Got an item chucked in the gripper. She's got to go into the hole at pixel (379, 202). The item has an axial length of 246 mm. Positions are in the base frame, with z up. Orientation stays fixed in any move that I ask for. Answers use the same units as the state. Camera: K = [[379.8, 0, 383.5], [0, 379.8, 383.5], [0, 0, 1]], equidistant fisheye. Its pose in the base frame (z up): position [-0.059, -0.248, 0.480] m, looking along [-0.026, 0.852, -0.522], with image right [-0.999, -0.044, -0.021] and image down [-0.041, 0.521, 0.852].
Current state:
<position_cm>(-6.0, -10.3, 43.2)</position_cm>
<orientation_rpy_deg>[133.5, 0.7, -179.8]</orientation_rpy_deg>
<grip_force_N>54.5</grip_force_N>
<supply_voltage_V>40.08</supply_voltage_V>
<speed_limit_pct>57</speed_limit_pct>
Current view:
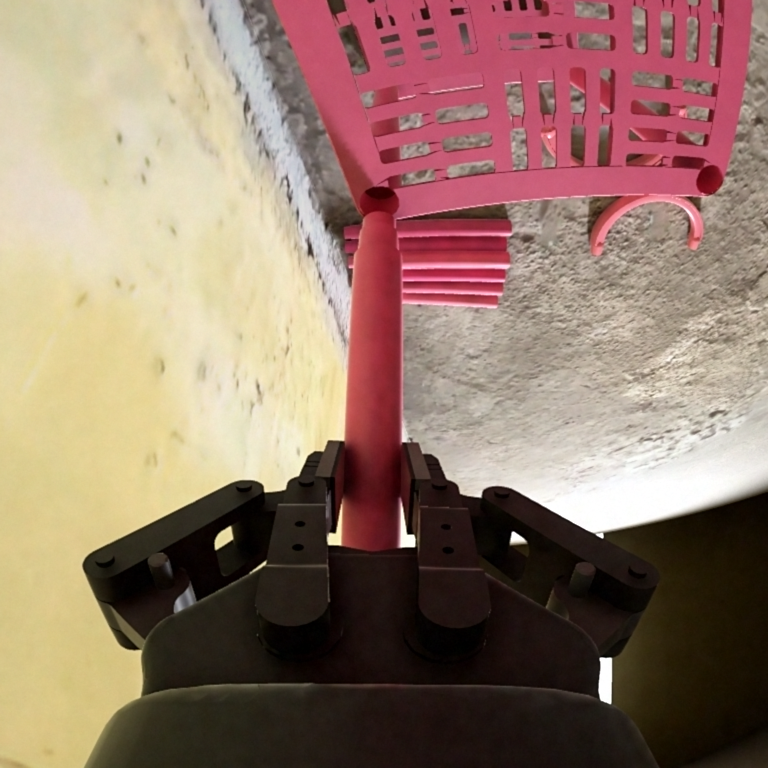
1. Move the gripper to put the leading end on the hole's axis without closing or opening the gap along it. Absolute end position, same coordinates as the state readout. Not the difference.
(-6.0, -11.4, 43.2)
